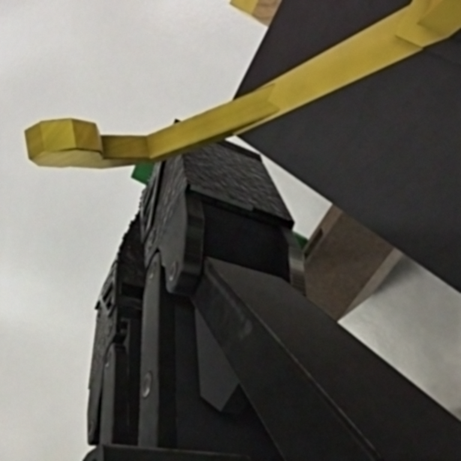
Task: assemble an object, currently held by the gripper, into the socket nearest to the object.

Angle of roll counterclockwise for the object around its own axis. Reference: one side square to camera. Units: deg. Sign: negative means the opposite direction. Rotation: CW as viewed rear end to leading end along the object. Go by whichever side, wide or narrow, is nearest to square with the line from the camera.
-24
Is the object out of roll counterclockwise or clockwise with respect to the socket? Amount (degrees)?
5° clockwise
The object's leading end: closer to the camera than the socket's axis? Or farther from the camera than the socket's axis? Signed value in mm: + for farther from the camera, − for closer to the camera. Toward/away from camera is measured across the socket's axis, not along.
+5
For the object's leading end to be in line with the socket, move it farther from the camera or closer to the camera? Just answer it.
Closer
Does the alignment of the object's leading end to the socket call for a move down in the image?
No
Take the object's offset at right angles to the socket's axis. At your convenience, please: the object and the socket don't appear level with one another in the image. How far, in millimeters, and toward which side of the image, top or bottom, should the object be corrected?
Toward the top, 4 mm
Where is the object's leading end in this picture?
[302, 249]
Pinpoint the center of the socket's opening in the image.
[313, 244]
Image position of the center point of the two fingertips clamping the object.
[167, 178]
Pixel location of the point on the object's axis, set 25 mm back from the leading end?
[249, 221]
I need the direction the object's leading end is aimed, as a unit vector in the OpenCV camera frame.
[0.89, 0.45, 0.09]
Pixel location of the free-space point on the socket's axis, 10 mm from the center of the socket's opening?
[291, 232]
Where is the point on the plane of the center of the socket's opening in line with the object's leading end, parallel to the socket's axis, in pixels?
[305, 250]
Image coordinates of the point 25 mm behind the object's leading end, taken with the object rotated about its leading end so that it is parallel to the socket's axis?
[250, 221]
